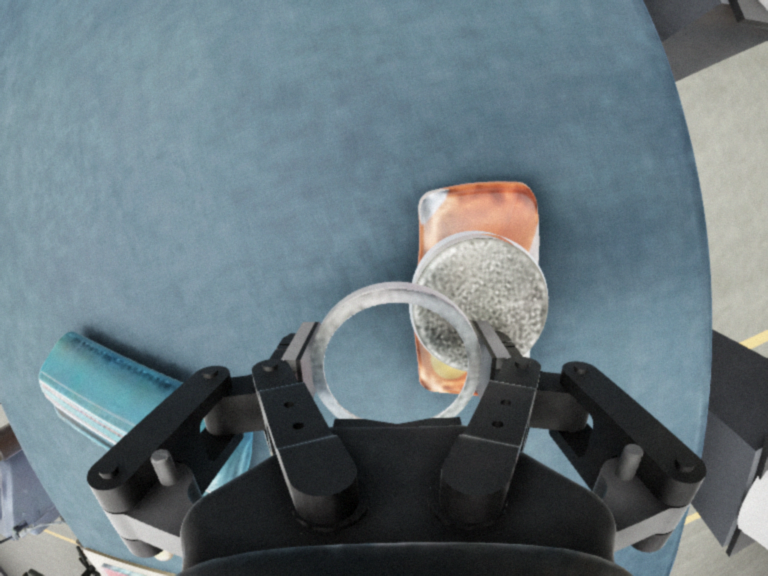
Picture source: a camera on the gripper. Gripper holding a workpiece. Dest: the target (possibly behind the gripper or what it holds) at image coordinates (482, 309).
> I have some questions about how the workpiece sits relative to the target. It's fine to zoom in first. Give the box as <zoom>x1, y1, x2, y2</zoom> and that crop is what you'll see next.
<zoom>190, 40, 660, 510</zoom>
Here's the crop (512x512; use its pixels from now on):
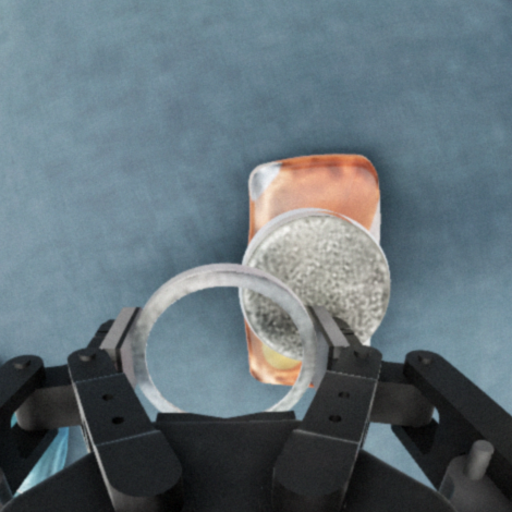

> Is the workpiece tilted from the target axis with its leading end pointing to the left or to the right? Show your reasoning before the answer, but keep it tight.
Leading end at [224, 350]
10 mm back along its center line: [224, 364]
If it were straight, that would be at [221, 361]
The difference has a component of 2.4 px to the right
At about 3.07 px/mm, that's 2.4 / 3.07 = 0.8 mm
Its back end leans asin(0.8 / 10) = 5° that way, so its leading end points to the left
Answer: left

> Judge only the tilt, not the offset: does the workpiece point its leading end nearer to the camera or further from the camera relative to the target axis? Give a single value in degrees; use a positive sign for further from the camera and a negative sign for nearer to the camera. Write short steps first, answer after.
Leading end at [224, 350]
10 mm back along its center line: [224, 364]
If it were straight, that would be at [221, 361]
The difference has a component of 2.8 px further from the camera
At about 2.81 px/mm, that's 2.8 / 2.81 = 1.0 mm
Its back end leans asin(1.0 / 10) = 6° that way, so its leading end points nearer to the camera
Answer: -6

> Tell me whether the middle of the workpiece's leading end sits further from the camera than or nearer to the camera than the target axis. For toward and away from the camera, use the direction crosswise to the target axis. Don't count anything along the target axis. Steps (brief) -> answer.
Leading end at [224, 350], target at [318, 293]
Gap along the axis ≈ 13.6 mm
Pushed straight on, it lands at [227, 336]
Its miss has a component of 33.8 px further from the camera
Scale that way ≈ 2.58 px/mm
Offset = 33.8 / 2.58 = 13.1 mm
Answer: further
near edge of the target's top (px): [311, 216]
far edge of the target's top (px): [321, 363]
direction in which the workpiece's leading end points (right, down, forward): [0.02, -0.29, 0.96]
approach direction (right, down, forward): [0.11, -0.20, 0.97]
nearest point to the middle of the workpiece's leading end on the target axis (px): [323, 304]
